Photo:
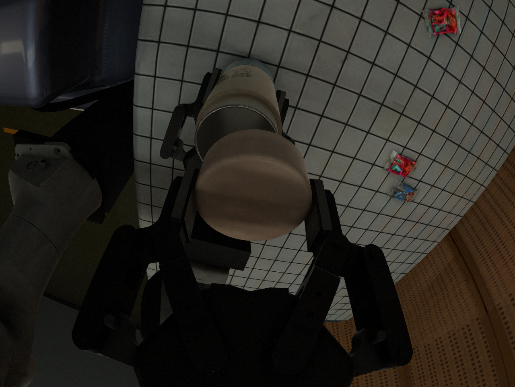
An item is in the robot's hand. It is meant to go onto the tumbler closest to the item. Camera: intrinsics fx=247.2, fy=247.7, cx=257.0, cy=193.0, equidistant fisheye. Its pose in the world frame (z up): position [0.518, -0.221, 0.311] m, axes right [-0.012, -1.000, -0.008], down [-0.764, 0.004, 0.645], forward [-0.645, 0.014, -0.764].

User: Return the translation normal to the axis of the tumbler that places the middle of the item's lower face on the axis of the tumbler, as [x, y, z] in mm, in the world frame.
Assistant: [9.6, 12.0, 0.0]
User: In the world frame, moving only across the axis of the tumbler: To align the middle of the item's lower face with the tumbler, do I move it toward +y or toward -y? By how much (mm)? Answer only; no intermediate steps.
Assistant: +y, 12 mm
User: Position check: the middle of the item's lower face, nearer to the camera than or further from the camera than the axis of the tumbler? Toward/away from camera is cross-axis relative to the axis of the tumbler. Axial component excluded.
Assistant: further
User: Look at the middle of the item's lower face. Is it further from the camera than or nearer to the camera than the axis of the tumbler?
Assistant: further
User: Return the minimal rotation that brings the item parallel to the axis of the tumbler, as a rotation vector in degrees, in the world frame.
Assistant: [1, 1, 0]
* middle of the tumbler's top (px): (236, 145)
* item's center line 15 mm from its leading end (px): (253, 192)
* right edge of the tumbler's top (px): (279, 149)
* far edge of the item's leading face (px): (249, 212)
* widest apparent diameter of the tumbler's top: 85 px
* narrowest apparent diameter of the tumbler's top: 74 px
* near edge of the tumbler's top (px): (239, 104)
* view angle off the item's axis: 38 deg
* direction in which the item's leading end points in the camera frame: [0.02, -0.66, 0.75]
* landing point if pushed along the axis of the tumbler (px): (254, 157)
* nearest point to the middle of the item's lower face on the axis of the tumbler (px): (233, 163)
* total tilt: 2 deg
